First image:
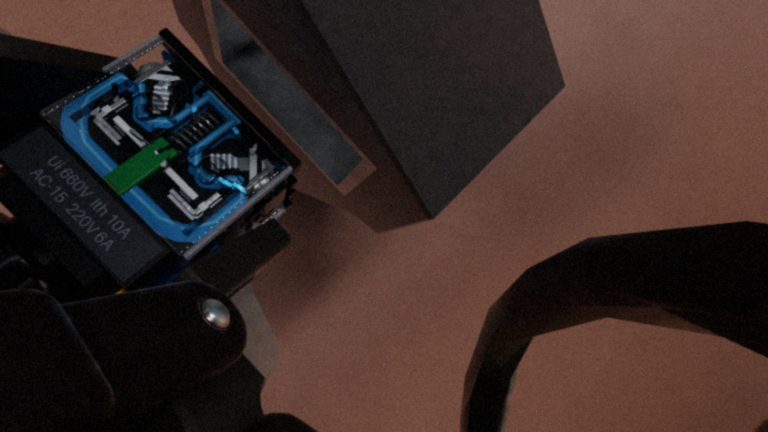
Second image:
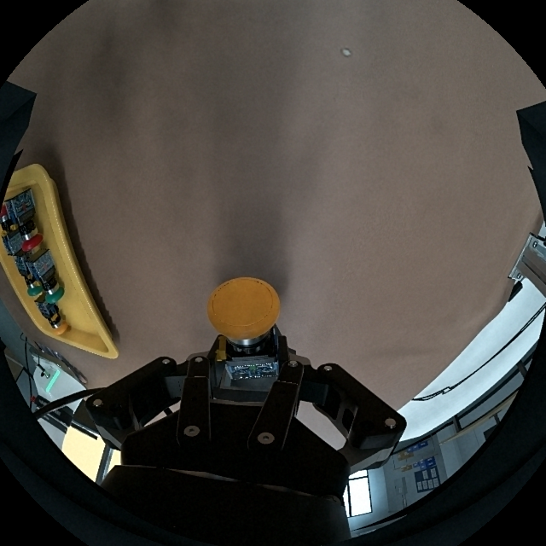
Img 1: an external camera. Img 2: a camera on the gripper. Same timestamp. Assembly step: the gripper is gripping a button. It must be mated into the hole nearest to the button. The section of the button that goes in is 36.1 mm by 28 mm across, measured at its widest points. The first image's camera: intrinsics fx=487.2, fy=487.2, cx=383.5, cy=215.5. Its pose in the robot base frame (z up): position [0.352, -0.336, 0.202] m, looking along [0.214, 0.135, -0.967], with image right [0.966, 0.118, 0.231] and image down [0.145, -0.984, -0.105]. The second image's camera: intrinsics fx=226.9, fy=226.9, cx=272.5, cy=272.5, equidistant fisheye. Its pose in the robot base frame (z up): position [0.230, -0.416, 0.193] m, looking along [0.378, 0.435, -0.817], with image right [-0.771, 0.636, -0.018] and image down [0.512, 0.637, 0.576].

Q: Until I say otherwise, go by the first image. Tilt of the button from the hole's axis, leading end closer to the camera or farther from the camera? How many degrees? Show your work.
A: If it were straight, the button would be seen about 82° from end-on
It's seen about 74° from end-on
Its rear end leans 82 - 74 = 8° closer to the camera, so its leading end points farther from the camera
Final answer: farther, 8 degrees
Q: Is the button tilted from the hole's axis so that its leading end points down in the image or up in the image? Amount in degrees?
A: down, 2 degrees
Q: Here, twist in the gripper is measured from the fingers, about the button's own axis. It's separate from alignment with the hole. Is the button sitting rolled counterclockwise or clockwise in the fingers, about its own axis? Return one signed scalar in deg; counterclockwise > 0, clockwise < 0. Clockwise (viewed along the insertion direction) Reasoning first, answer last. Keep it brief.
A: Across its leading end, its midline runs from (177, 69) to (296, 187)
Square in the fingers, that would run from (176, 64) to (295, 190)
So it's rolled about 7° counterclockwise
Final answer: 7
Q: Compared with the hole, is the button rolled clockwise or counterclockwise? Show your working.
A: Across its leading end, its midline runs from (177, 69) to (296, 187)
Matched to the hole, that would run from (176, 63) to (295, 190)
So it's rolled about 8° counterclockwise
Final answer: counterclockwise
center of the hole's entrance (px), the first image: (283, 104)
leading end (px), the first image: (236, 128)
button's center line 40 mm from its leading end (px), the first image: (66, 256)
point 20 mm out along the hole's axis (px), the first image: (211, 165)
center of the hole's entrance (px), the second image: (251, 370)
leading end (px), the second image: (253, 362)
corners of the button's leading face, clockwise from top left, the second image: (231, 348), (274, 345), (278, 376), (231, 380)
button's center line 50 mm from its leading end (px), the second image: (247, 329)
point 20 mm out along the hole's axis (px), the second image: (249, 357)
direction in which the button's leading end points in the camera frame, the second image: [0.01, 0.72, 0.69]
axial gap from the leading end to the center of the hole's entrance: 10.8 mm
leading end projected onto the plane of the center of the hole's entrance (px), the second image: (254, 369)
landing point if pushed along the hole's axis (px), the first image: (274, 96)
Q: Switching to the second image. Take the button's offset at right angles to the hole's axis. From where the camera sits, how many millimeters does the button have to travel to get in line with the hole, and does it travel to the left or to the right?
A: 3.0 mm, to the left
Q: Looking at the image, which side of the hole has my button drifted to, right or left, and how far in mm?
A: Right, 3.0 mm
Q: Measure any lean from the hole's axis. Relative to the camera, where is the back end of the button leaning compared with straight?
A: Toward the camera
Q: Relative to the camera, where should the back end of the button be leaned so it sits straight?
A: Away from the camera
